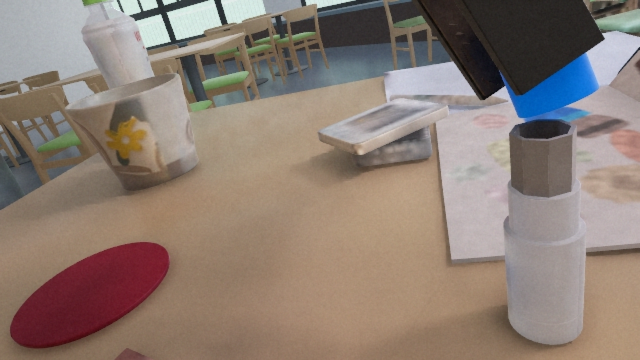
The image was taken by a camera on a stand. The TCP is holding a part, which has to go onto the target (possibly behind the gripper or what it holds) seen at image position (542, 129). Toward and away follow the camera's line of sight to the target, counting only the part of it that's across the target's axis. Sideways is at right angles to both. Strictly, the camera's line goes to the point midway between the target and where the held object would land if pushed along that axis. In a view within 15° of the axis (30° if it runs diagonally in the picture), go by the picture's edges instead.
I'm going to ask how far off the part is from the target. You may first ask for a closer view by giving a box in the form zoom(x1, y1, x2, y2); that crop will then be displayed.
zoom(480, 50, 640, 210)
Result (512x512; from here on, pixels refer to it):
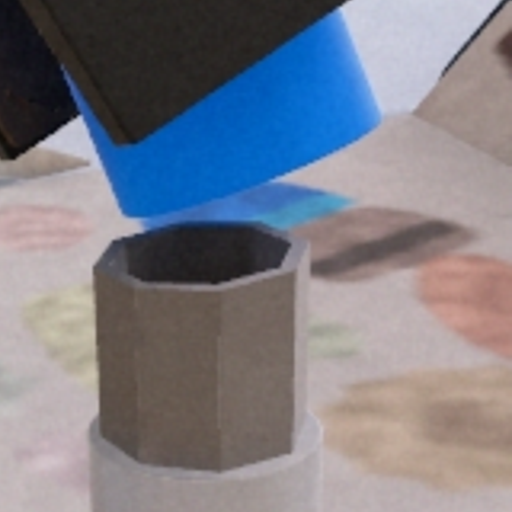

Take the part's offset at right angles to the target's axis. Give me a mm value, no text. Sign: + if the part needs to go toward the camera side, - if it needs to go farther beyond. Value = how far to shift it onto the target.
11

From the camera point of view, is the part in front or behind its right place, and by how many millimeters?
Behind, 11 mm

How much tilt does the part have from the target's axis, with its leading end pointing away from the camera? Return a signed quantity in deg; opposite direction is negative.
-9

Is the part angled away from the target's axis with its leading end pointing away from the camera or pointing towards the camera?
towards
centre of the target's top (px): [198, 254]
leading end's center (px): [246, 168]
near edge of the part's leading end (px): [241, 192]
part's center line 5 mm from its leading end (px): [228, 123]
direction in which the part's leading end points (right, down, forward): [0.43, 0.90, 0.11]
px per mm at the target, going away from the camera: 3.8
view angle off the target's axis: 68°
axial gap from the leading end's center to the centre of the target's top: 5 mm
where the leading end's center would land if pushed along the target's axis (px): [246, 213]
